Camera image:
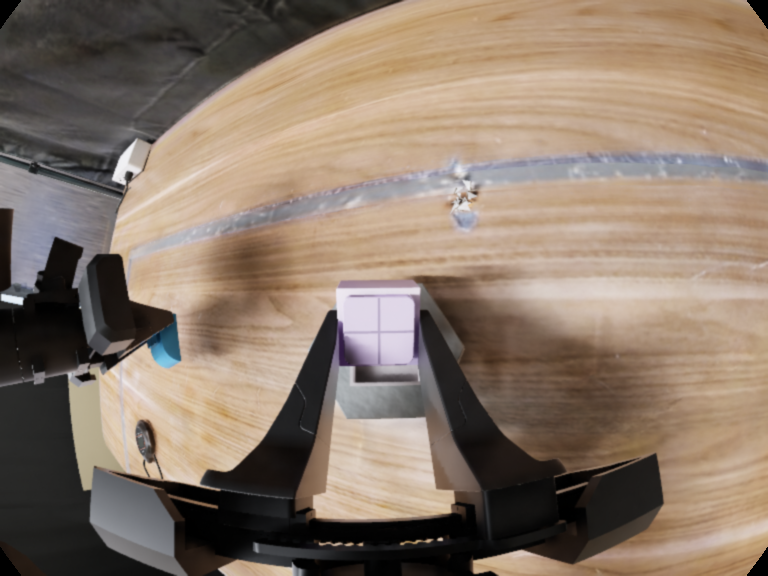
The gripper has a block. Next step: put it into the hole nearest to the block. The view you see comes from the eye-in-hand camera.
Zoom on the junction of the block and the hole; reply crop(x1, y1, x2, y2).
crop(300, 200, 500, 400)
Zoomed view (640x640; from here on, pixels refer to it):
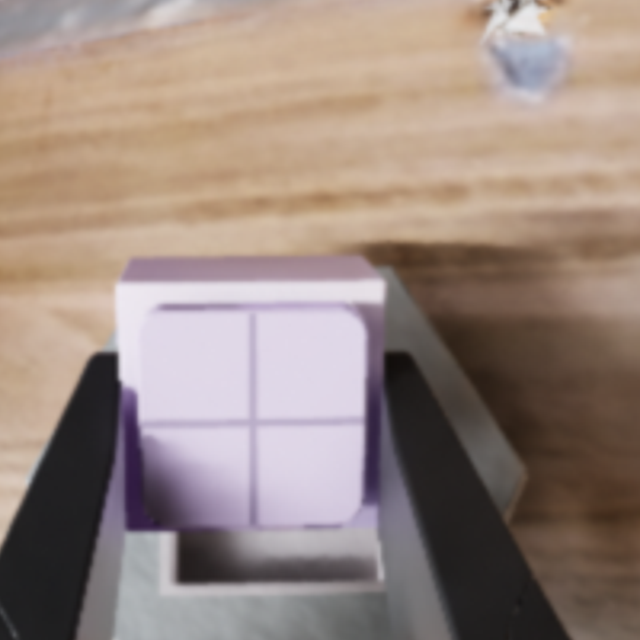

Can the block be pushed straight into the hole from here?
No. Tilt the block's rear end 4 degrees left and 29 degrees up in the image, pivoting on its leading end. Shift the block 3.7 mm right and 11.6 mm down in the image. Then guide it straight in.

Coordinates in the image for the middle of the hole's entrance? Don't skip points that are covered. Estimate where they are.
[275, 478]

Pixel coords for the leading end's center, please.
[246, 369]

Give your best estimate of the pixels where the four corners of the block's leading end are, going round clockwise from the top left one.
[129, 257], [362, 254], [358, 473], [136, 477]

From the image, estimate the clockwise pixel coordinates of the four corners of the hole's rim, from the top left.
[170, 377], [376, 372], [384, 580], [170, 584]

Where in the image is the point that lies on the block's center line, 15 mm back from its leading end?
[250, 401]

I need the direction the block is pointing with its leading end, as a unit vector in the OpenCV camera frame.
[-0.05, -0.18, 0.98]

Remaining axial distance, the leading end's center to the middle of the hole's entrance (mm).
Hard to tell when looking along the axis: probably 14 to 32 mm. A look from the side would settle it.

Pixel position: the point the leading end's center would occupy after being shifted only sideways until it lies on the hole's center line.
[274, 452]

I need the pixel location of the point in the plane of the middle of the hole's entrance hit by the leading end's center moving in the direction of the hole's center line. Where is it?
[252, 408]
